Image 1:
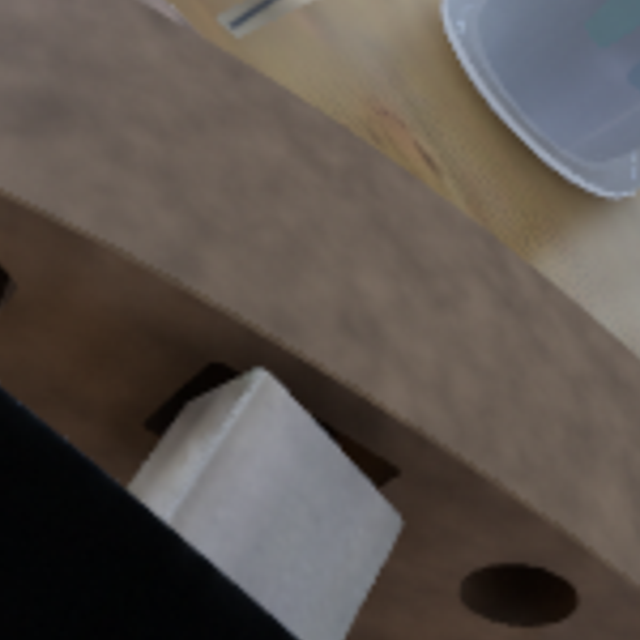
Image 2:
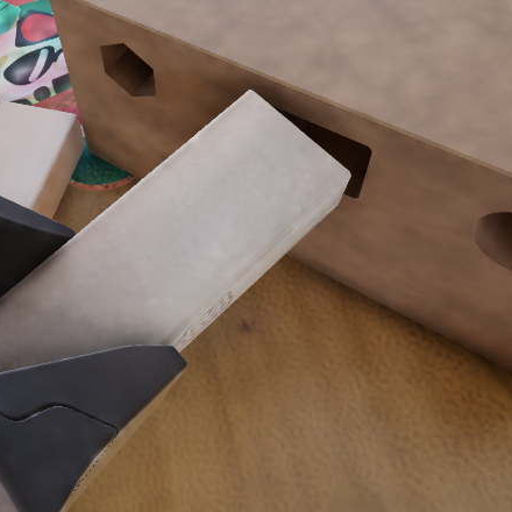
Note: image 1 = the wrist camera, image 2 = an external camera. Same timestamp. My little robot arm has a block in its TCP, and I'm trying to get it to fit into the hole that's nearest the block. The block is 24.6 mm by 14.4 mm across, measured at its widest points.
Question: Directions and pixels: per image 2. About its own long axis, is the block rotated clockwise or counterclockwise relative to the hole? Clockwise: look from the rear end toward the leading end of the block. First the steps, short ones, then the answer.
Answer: Across its leading end, its midline runs from [247, 107] to [345, 190]
Matched to the hole, that would run from [247, 111] to [346, 186]
So it's rolled about 8° clockwise
Answer: clockwise
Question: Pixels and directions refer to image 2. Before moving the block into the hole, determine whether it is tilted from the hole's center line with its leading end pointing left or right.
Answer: right
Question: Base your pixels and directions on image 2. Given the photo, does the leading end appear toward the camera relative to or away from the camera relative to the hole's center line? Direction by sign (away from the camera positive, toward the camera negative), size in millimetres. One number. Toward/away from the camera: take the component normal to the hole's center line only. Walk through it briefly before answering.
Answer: Image 2: leading end at [294, 147], hole at [300, 147]
Image 1: leading end at [295, 461], hole at [271, 447]
Let g be the gap along the axis, d the offset away from image 2's camera, and s the offset to the right in image 2
s ≈ -0.9 mm
In image 2 it looks 0.6 mm out along the axis: 0.81 g + 0.58 d = 0.6
In image 1 it looks 3.0 mm across the axis (right is positive): -0.7 d + 0.71 s = 3.0
Solving: g = 4.5 mm, d = -5.2 mm
Answer: -5.2
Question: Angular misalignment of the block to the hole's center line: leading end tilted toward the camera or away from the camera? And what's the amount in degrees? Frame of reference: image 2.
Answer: 10° toward
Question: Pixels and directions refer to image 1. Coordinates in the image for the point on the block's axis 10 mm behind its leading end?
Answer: [257, 525]
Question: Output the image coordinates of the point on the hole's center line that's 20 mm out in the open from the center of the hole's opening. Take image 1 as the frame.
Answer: [241, 592]
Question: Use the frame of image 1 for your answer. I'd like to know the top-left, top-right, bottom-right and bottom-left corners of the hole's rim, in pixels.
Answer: [139, 425], [214, 358], [405, 472], [318, 522]
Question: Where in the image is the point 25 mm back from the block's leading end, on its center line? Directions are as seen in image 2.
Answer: [197, 233]
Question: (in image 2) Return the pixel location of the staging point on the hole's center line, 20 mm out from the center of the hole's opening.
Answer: [249, 220]
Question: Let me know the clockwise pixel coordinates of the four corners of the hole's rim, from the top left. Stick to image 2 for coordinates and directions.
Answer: [241, 92], [373, 148], [358, 200], [240, 146]
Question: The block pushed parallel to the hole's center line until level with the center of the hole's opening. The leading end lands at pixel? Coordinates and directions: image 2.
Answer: [305, 131]
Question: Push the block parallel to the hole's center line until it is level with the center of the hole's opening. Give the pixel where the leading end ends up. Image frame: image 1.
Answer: [301, 430]
